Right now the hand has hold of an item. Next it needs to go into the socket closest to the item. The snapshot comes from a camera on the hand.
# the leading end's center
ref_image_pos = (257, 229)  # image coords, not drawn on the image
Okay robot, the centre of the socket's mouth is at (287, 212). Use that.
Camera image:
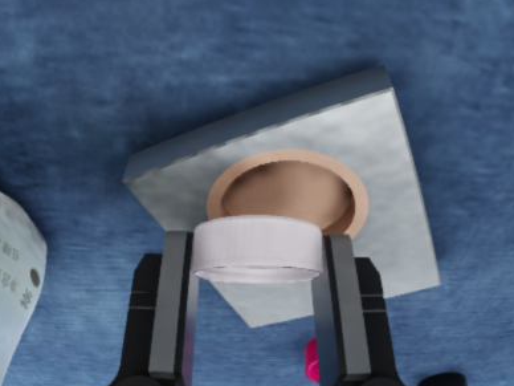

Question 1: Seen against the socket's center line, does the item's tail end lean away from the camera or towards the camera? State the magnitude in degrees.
Away, 29°

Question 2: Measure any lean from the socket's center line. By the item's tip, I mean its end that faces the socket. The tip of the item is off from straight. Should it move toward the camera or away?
away

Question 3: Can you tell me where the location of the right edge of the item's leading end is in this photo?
(321, 229)

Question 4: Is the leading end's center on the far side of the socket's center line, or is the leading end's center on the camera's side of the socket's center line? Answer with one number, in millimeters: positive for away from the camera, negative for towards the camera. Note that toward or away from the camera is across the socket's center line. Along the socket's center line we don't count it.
-3.3

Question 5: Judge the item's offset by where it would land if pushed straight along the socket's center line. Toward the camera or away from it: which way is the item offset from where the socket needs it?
Toward

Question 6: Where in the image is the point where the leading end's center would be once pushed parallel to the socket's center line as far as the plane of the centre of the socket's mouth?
(258, 204)

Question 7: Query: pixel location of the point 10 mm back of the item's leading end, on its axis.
(257, 269)

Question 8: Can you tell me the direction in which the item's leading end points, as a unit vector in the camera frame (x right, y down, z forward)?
[0.01, -0.98, 0.19]

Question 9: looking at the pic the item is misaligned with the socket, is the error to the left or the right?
to the left

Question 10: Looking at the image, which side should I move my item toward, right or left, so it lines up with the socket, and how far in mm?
Right, 7.9 mm

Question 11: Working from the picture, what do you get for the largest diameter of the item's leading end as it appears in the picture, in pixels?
128 px

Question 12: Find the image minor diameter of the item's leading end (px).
29 px

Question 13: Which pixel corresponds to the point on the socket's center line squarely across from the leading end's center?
(288, 238)

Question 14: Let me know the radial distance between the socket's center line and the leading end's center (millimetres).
8.5 mm
